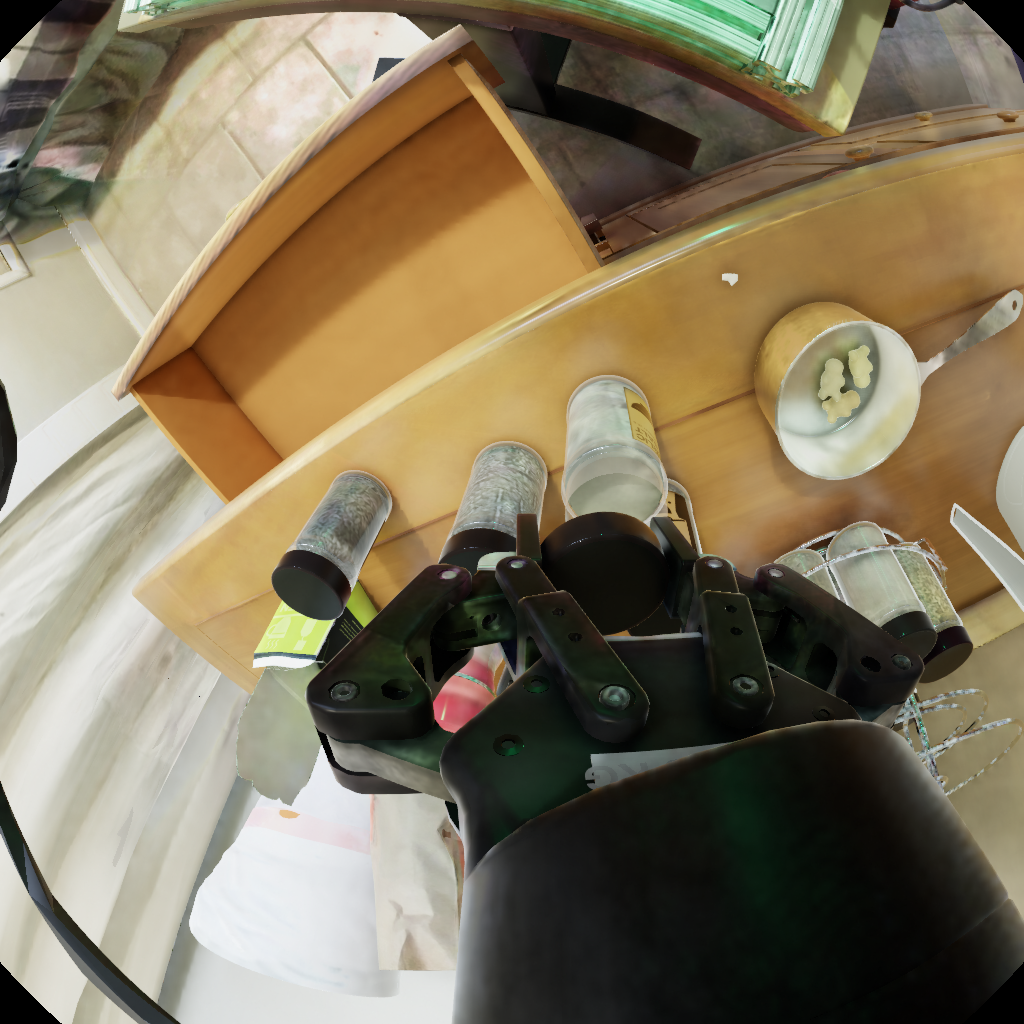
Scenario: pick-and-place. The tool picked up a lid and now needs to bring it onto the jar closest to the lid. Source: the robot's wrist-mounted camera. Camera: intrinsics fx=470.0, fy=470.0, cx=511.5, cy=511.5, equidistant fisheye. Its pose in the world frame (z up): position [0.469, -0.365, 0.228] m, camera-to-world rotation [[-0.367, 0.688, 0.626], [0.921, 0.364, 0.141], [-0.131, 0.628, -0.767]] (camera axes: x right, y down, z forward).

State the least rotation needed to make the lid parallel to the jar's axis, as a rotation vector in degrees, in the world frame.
[4, 9, 0]

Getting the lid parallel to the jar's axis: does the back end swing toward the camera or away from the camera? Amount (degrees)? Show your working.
If it were straight, the lid would be seen about 45° from end-on
It's seen about 40° from end-on
Its back end leans 45 - 40 = 5° toward the camera, so its leading end points away from the camera
Final answer: Away, 5°

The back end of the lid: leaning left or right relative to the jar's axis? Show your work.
Leading end at (598, 566)
10 mm back along its center line: (602, 585)
If it were straight, that would be at (598, 587)
The difference has a component of 4.5 px right
At about 3.04 px/mm, that's 4.5 / 3.04 = 1.5 mm
Its back end leans asin(1.5 / 10) = 9° that way, so its leading end points left
Final answer: Right

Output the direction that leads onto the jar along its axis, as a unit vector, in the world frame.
[0.00, 0.00, -1.00]

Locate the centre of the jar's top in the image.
(615, 495)

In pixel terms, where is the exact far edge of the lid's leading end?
(601, 611)

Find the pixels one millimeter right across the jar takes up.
2.5

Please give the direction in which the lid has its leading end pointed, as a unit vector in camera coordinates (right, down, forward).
[0.00, -0.54, 0.84]

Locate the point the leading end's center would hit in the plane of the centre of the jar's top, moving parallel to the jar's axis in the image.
(597, 498)
